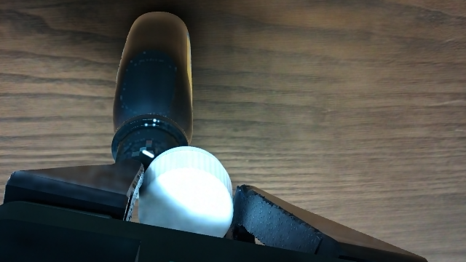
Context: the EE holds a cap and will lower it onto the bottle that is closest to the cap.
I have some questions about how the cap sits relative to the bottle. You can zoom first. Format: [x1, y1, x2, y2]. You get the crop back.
[110, 2, 370, 262]
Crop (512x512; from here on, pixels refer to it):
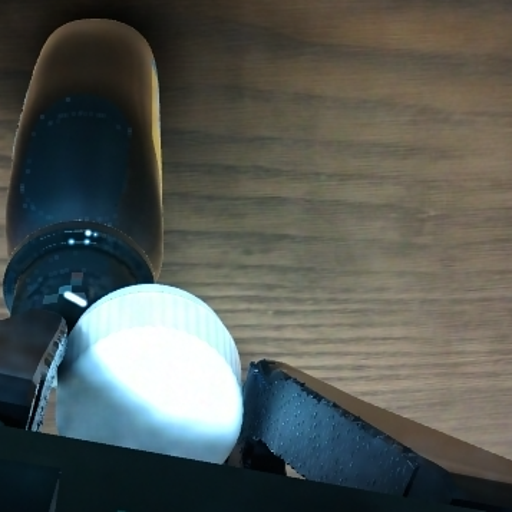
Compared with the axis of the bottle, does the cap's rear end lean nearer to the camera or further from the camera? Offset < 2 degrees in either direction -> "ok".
Nearer
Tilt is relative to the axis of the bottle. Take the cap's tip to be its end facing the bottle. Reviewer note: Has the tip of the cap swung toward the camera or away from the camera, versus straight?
The tip has swung 14° away from the camera.
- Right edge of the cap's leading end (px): (232, 364)
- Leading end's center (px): (149, 360)
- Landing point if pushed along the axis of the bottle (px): (149, 333)
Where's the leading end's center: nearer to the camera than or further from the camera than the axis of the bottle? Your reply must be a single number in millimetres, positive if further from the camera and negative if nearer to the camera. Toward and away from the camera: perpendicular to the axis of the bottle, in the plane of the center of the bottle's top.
-2
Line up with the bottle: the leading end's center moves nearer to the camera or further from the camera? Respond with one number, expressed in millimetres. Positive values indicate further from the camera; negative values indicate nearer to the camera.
2
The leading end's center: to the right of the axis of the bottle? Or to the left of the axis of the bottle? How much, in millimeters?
13 mm right
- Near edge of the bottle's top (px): (76, 285)
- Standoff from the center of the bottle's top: 8 mm
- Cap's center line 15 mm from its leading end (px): (150, 399)
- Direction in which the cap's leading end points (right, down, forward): [-0.09, -0.32, 0.94]
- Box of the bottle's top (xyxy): [6, 285, 141, 391]
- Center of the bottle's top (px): (74, 340)
